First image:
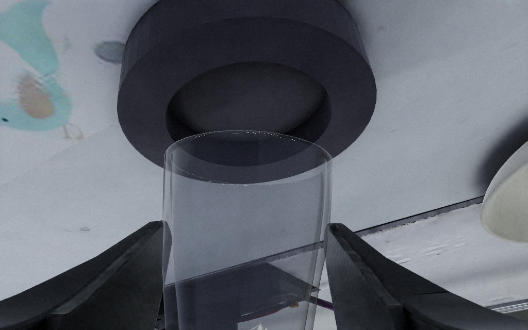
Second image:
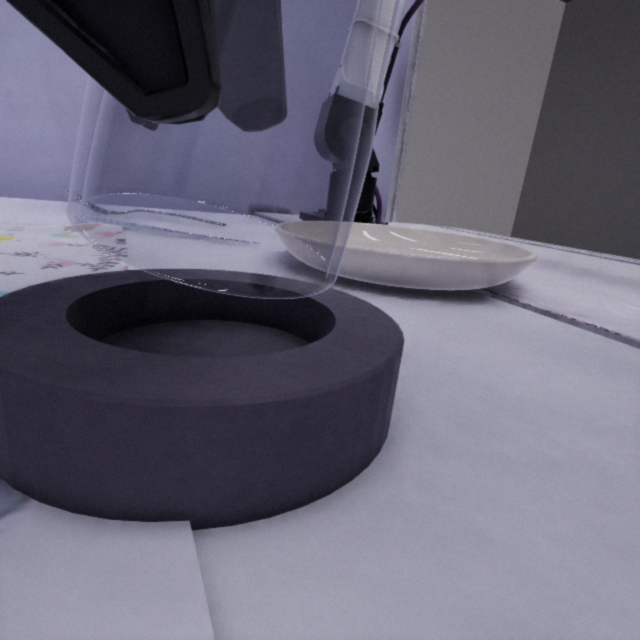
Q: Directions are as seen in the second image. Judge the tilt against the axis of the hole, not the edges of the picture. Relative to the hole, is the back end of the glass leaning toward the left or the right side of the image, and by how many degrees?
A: Toward the right side, 10 degrees

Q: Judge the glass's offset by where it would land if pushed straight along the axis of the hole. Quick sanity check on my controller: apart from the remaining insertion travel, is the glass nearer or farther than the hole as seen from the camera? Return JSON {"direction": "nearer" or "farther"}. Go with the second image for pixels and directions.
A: {"direction": "nearer"}

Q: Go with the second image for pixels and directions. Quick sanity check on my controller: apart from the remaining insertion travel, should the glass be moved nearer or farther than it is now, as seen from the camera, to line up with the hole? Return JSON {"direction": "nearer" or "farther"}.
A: {"direction": "farther"}

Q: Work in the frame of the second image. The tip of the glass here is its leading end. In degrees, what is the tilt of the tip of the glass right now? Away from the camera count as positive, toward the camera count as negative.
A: +11°

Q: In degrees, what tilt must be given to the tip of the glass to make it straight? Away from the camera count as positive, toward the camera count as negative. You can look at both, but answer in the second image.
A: -11°

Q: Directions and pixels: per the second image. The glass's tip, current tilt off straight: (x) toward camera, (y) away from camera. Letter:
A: y
